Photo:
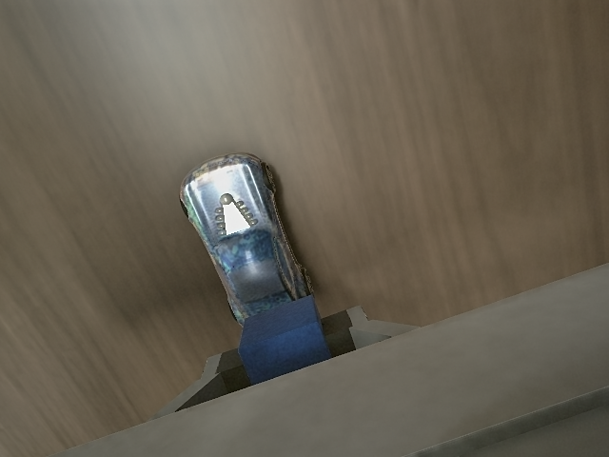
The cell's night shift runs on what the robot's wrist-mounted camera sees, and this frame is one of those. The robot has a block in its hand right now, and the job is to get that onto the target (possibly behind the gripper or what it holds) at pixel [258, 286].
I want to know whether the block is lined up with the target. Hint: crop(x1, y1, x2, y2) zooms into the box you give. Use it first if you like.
crop(160, 220, 380, 440)
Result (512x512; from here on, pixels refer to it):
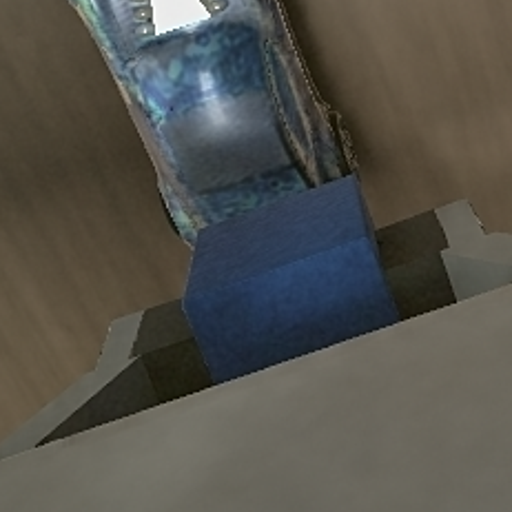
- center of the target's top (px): (228, 155)
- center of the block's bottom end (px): (304, 274)
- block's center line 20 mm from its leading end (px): (307, 338)
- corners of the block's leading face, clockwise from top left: (195, 228), (355, 171), (409, 319), (254, 374)
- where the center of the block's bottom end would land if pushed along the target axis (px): (302, 216)
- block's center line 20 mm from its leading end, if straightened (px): (307, 368)

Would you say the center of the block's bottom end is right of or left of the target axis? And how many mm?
right, 12 mm

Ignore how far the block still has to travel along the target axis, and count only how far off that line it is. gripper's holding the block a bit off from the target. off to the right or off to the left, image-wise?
to the right

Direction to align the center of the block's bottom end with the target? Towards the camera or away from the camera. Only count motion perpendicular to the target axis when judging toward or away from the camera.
towards

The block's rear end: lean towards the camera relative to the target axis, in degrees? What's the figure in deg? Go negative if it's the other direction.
13
